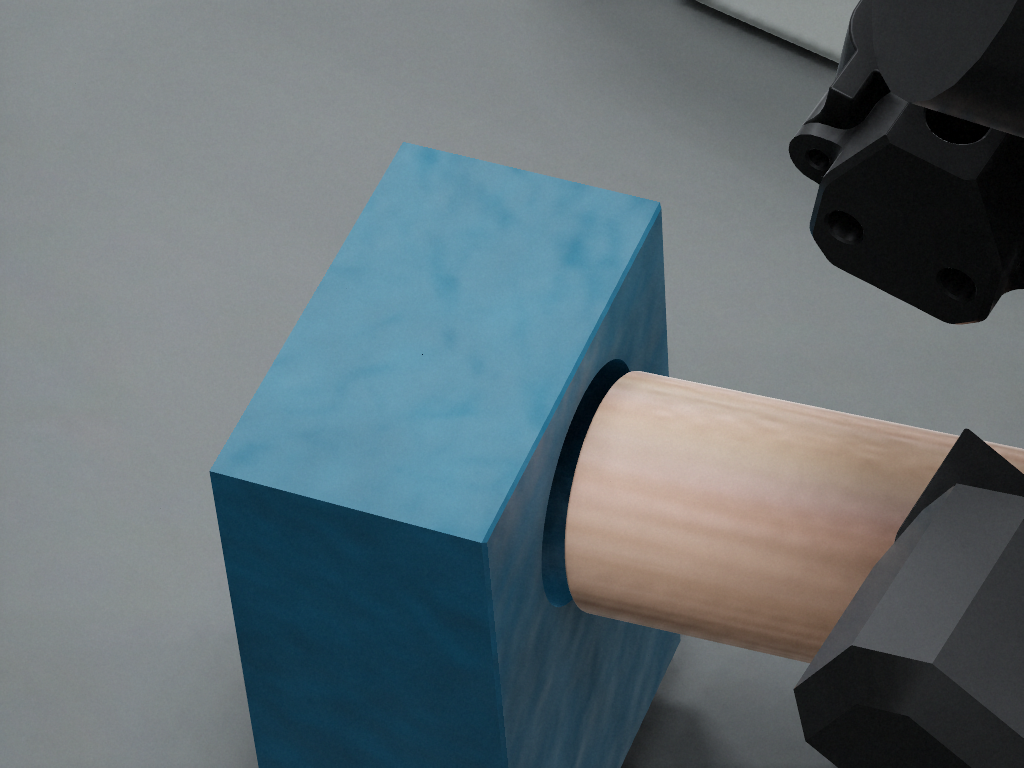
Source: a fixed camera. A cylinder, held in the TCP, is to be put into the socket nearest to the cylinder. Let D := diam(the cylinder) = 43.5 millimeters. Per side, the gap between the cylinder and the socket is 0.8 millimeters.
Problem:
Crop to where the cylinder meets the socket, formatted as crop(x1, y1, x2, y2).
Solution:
crop(470, 300, 920, 750)
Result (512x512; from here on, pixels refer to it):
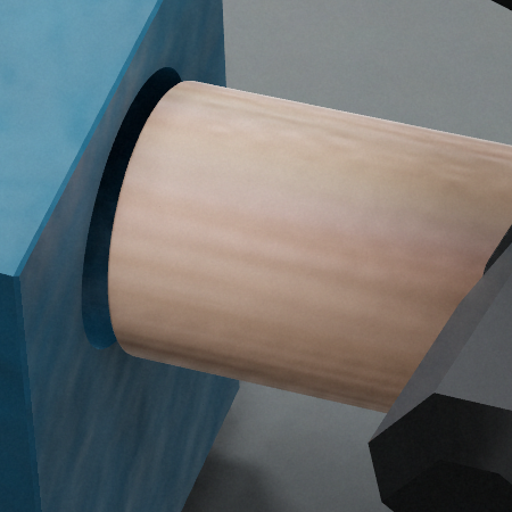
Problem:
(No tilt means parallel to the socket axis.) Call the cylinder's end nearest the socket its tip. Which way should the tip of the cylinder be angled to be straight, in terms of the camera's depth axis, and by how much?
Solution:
Toward the camera, 4°
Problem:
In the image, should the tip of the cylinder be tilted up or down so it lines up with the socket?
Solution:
up
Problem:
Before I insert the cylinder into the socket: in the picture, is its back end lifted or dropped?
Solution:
Lifted
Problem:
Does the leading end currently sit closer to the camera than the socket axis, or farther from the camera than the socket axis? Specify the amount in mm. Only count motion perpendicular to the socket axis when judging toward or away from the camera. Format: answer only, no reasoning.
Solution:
0.0 mm
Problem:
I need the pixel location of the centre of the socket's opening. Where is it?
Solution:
(135, 208)
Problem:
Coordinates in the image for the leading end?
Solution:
(161, 218)
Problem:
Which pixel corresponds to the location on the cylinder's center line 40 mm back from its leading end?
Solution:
(405, 270)
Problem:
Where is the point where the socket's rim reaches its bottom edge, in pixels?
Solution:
(98, 349)
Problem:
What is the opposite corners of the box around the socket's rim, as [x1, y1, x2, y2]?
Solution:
[81, 67, 186, 349]
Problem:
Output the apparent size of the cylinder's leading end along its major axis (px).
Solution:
280 px
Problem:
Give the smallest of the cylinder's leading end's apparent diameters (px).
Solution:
92 px
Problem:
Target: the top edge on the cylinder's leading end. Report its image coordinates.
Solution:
(191, 80)
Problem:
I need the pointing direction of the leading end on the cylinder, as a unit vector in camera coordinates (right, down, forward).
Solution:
[-0.91, -0.19, 0.36]
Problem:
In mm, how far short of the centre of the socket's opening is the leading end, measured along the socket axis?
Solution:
4.6 mm
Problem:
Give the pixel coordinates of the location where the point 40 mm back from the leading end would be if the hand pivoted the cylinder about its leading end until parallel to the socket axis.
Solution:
(407, 281)
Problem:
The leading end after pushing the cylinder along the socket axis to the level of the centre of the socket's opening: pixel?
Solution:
(134, 211)
